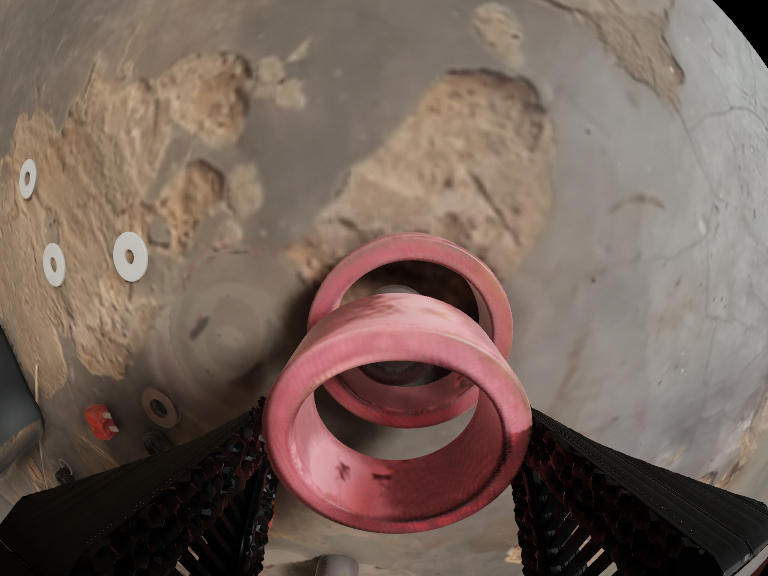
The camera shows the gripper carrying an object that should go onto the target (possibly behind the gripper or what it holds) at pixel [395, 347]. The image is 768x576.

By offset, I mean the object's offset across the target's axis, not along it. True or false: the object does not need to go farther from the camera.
True
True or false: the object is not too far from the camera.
False
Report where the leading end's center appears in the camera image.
(396, 397)
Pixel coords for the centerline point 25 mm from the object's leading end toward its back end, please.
(396, 447)
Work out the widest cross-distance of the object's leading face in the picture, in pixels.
213 px
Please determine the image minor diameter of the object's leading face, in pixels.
181 px
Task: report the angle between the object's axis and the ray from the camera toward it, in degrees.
32 deg
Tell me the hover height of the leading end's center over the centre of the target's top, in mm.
2.6 mm
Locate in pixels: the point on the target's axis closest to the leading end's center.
(395, 351)
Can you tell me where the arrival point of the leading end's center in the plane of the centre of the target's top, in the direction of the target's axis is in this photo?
(396, 393)
